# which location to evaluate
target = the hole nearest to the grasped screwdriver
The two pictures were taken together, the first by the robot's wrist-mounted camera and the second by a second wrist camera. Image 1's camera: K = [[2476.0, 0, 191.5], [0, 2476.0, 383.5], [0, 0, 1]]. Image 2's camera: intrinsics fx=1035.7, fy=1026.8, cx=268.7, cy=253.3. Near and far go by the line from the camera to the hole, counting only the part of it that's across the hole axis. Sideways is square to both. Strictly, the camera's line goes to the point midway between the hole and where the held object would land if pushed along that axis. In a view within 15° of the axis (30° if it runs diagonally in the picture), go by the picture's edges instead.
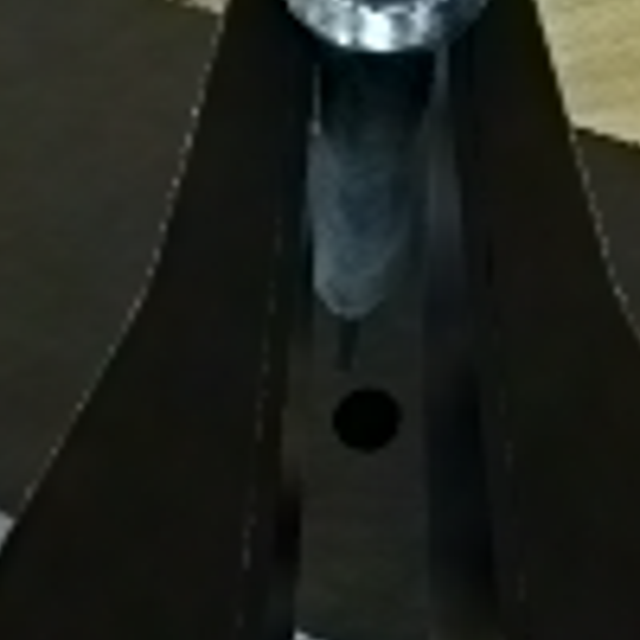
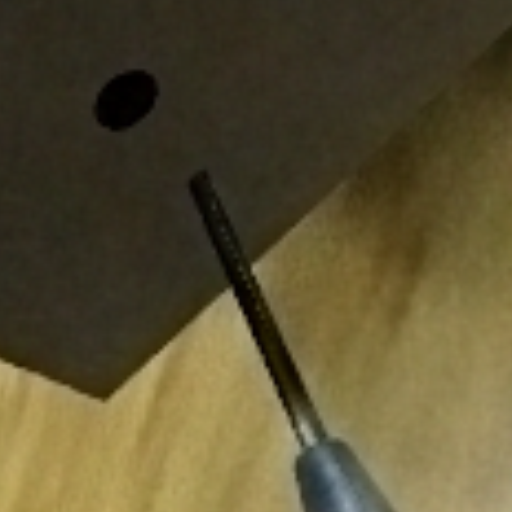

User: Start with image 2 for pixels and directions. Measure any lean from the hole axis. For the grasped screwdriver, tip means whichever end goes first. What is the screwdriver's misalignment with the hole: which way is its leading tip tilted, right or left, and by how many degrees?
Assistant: Right, 12.8 degrees
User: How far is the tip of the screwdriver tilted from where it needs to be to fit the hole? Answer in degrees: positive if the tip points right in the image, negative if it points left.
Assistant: +12.8°
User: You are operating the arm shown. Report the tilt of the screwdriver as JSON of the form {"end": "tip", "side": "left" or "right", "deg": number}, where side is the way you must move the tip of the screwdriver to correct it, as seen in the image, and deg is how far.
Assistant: {"end": "tip", "side": "left", "deg": 12.8}
